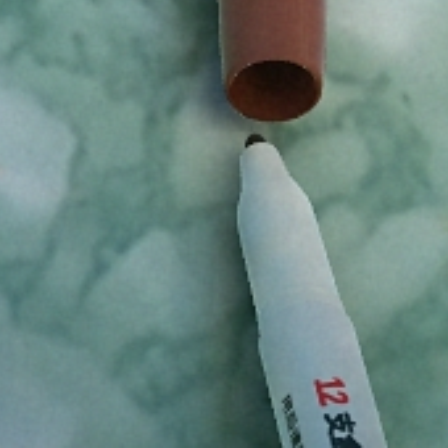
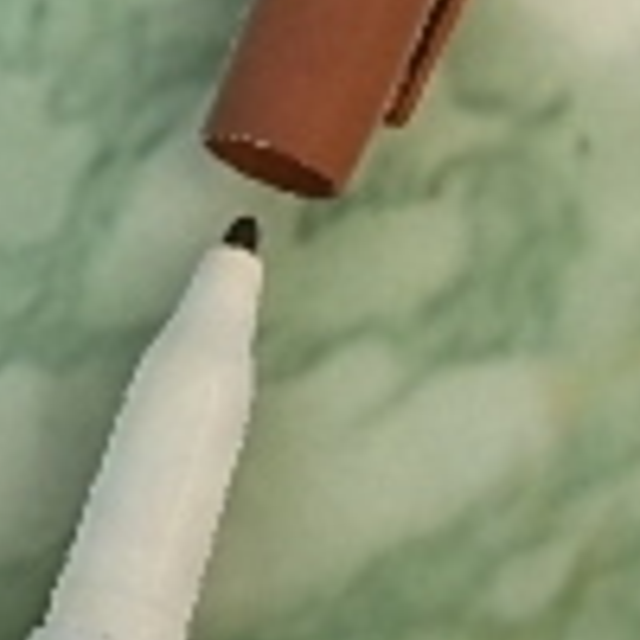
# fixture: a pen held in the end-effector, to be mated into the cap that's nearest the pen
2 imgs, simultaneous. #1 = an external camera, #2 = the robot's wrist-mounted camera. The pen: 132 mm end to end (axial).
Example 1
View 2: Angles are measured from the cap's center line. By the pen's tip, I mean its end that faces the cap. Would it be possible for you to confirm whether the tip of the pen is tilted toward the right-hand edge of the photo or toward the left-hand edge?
It is tilted toward the left-hand edge.

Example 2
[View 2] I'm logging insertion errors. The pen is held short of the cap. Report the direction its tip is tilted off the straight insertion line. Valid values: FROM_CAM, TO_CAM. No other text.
FROM_CAM

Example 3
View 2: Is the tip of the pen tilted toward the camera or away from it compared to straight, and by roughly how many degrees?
Away from the camera, 11°

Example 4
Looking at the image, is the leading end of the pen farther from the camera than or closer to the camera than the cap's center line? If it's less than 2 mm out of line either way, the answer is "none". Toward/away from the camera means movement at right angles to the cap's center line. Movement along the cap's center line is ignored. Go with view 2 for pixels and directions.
Farther
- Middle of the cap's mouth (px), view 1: [273, 90]
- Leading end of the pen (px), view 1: [253, 136]
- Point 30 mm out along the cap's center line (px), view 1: [276, 303]
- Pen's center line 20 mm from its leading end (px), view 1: [285, 256]
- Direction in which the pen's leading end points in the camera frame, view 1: [-0.17, -0.58, 0.79]
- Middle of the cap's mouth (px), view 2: [269, 167]
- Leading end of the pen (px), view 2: [249, 216]
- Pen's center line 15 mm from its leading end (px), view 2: [186, 410]
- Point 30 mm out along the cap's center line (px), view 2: [94, 577]
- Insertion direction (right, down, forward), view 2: [0.40, -0.89, 0.21]
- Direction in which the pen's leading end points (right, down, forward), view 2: [0.32, -0.86, 0.39]
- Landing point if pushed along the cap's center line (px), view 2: [263, 183]
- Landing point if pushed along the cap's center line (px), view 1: [253, 118]

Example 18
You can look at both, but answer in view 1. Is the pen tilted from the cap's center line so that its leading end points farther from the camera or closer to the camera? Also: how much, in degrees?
8° farther

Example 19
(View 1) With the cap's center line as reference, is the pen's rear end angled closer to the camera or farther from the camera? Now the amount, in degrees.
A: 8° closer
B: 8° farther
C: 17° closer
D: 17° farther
A
